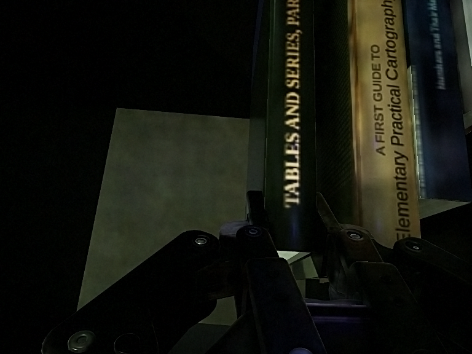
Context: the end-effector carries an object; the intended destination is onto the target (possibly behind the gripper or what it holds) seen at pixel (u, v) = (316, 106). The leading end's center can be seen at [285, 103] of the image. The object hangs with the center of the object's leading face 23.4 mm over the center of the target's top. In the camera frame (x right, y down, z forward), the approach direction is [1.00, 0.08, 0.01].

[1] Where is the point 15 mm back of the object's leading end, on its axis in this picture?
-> [265, 102]
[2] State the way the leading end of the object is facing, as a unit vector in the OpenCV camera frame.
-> [1.00, 0.06, 0.01]
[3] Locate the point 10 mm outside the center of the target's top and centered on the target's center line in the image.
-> [302, 105]
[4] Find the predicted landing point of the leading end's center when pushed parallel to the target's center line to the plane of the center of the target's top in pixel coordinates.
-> [318, 106]
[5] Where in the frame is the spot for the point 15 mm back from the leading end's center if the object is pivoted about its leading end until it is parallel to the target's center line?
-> [265, 102]
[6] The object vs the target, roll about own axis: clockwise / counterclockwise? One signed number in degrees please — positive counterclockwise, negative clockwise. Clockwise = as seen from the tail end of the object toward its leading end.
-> 1
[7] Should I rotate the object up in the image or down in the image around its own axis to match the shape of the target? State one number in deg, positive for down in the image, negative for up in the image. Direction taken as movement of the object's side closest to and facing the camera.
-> 1
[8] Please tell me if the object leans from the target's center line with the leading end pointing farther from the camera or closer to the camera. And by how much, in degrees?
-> 0°
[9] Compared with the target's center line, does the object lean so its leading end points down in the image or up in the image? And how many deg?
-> 1° up
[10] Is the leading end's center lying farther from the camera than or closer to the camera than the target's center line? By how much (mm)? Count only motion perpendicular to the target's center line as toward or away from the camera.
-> Can't tell exactly from this view: somewhere between 11 mm closer and 4 mm farther. I'd look again from closer, or from another side.
